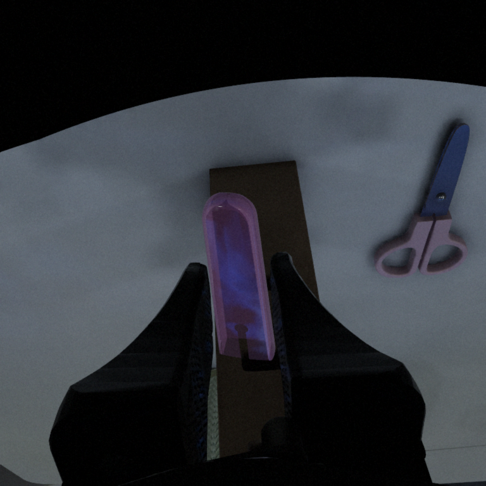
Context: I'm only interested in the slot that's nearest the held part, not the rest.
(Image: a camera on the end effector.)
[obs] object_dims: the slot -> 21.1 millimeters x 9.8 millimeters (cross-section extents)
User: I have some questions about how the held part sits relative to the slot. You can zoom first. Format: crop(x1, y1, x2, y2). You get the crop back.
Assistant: crop(150, 200, 380, 430)
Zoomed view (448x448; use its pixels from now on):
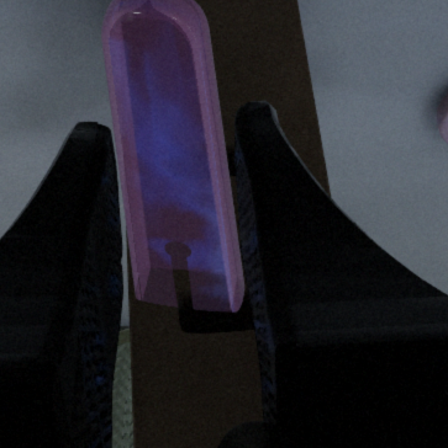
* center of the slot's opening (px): [234, 307]
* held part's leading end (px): [189, 289]
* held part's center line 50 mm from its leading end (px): [164, 94]
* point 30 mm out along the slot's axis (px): [227, 226]
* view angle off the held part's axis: 33°
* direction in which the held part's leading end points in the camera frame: [0.08, 0.69, 0.72]
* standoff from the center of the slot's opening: 15.9 mm
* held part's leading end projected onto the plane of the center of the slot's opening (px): [195, 328]
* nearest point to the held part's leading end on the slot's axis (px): [230, 266]

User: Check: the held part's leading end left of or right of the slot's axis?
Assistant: left

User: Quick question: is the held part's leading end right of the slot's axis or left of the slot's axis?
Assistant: left

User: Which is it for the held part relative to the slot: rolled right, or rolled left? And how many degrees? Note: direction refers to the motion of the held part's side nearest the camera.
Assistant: left, 14°

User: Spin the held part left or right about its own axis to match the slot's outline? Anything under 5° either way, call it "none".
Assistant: right

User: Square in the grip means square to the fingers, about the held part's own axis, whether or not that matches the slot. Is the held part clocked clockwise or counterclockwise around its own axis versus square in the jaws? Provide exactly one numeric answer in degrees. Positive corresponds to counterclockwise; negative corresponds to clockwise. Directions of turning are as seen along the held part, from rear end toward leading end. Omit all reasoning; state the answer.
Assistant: -13

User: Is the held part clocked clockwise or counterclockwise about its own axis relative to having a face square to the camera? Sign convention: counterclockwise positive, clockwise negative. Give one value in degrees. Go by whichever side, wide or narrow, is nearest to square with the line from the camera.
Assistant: -17

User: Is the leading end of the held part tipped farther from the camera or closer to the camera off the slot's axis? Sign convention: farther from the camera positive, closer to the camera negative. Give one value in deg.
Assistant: -6

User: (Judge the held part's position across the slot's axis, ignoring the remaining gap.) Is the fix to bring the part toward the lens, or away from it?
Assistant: Away from the lens, 3.4 mm.
